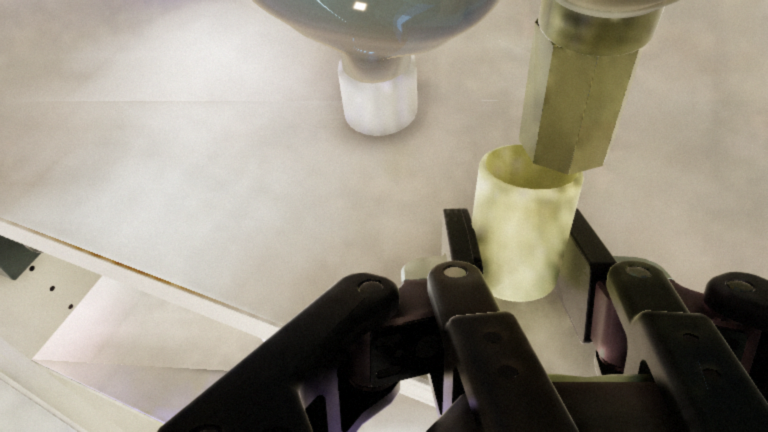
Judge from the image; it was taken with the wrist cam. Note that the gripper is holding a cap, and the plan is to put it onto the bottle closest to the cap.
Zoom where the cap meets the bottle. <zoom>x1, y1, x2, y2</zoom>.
<zoom>390, 50, 640, 300</zoom>
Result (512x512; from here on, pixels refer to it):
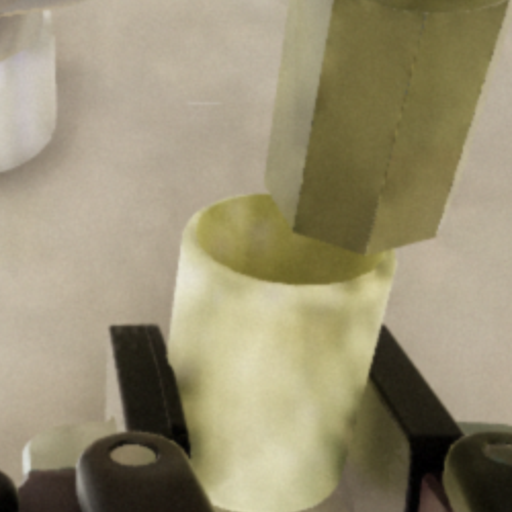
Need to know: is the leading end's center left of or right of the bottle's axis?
Left
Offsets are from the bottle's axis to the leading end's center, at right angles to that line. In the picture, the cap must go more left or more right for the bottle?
More right
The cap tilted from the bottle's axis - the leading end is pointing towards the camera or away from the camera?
Away
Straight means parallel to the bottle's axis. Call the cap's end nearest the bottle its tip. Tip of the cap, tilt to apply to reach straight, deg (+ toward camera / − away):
17°
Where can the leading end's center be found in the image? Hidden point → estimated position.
[289, 236]
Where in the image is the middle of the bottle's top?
[359, 187]
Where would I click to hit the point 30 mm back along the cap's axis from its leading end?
[258, 433]
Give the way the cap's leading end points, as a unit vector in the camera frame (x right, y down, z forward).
[-0.01, -0.82, -0.57]
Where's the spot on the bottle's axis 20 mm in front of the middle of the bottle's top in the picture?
[333, 303]
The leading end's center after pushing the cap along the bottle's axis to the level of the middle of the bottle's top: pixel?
[298, 181]
